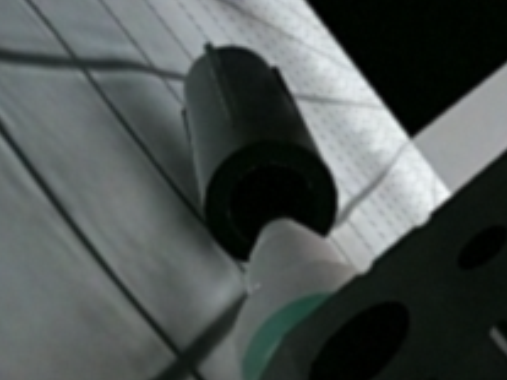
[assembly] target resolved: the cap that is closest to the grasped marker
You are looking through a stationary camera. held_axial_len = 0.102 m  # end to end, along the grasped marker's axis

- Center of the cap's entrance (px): (272, 206)
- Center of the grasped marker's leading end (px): (277, 229)
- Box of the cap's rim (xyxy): [228, 164, 315, 246]
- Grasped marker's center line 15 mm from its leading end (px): (297, 283)
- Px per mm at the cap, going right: 8.6
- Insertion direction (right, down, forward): [-0.22, -0.53, 0.82]
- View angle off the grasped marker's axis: 22°
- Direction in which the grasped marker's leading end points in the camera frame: [-0.20, -0.48, 0.85]

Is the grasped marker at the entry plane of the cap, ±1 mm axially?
No
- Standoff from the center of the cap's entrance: 7.6 mm
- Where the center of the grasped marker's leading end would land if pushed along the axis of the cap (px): (268, 202)

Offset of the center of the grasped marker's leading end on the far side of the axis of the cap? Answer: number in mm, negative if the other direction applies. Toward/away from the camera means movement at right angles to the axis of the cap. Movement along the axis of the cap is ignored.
-0.7

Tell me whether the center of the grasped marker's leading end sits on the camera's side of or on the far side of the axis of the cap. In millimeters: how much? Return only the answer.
0.7 mm to the camera's side

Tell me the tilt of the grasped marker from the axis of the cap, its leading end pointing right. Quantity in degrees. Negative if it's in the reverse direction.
0

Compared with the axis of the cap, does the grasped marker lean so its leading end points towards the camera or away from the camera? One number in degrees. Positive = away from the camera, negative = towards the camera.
+3

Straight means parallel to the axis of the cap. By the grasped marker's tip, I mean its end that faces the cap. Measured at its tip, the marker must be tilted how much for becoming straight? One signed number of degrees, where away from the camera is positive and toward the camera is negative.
-3°
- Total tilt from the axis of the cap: 3°
